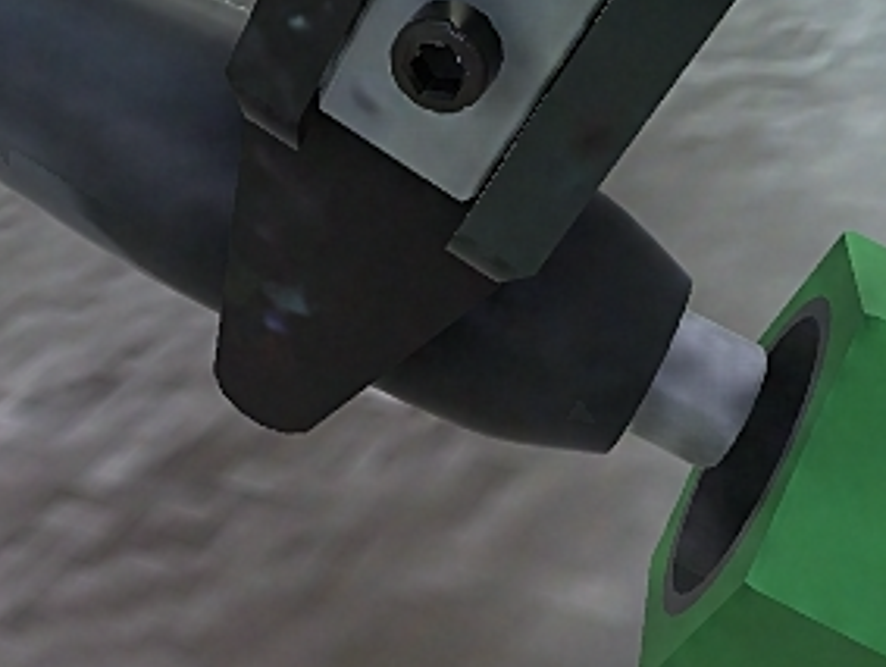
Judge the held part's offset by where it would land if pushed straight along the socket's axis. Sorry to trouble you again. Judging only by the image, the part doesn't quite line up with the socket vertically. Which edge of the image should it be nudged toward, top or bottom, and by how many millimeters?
Bottom, 3 mm
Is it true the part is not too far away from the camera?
No
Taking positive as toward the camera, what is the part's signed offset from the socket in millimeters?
-3 mm
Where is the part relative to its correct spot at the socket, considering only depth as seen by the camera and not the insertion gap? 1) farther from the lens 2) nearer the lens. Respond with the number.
1
